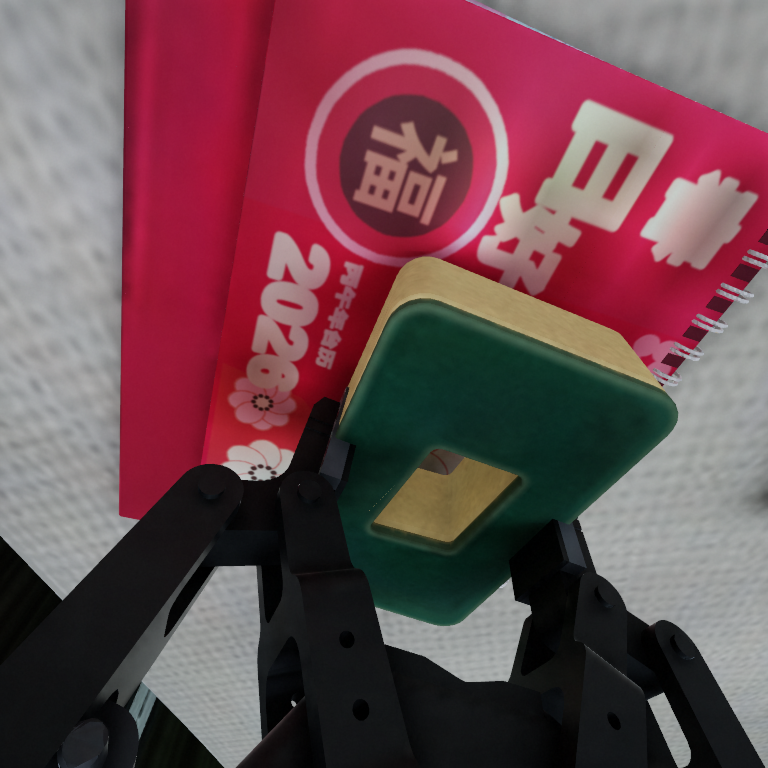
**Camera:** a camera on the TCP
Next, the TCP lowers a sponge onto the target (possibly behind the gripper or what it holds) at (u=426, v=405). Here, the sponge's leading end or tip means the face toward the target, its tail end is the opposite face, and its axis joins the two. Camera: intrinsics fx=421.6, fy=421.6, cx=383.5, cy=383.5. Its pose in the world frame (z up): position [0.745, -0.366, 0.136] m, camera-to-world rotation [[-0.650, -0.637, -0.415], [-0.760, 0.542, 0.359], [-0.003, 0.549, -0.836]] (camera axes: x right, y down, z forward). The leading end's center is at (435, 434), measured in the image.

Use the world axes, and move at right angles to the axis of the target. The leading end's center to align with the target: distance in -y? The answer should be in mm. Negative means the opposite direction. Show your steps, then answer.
Move right ≈ -1.9 mm, along [-0.51, -0.86, 0.00]
Move away from the camera ≈ -4.5 mm, along [-0.86, 0.51, 0.00]
y: -1.9 × -0.86 + -4.5 × 0.51 = -0.7 mm
So: 0.7

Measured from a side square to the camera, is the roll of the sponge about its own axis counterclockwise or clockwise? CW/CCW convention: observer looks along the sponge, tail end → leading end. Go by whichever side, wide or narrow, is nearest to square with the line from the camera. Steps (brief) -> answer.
Across its leading end, its midline runs from (342, 398) to (523, 468)
Square to the camera, that would run from (337, 433) to (539, 436)
So it's rolled about 26° clockwise
So: clockwise

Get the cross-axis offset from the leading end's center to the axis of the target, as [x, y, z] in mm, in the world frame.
[4.8, -0.6, 0.0]

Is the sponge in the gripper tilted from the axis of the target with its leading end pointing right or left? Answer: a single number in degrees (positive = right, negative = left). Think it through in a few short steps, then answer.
Leading end at (435, 434)
30 mm back along its center line: (436, 504)
If it were straight, that would be at (446, 503)
The difference has a component of 10.4 px left
At about 3.55 px/mm, that's 10.4 / 3.55 = 2.9 mm
Its tail end leans asin(2.9 / 30) = 6° that way, so its leading end points right
So: 6

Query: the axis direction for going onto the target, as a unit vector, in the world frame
[0.00, 0.00, -1.00]

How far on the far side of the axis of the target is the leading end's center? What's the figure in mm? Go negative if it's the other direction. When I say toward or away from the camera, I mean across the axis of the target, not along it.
4.5

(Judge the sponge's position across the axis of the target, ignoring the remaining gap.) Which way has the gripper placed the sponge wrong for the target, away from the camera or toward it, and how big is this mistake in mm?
Away from the camera, 4.5 mm.

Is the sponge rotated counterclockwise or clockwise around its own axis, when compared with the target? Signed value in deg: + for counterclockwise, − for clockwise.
-4

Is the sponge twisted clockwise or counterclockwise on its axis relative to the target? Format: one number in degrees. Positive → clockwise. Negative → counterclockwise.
4
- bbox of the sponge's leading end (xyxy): [297, 238, 636, 552]
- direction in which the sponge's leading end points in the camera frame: [0.10, -0.56, 0.82]
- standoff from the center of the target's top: 11.3 mm
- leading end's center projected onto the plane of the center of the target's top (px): (432, 414)
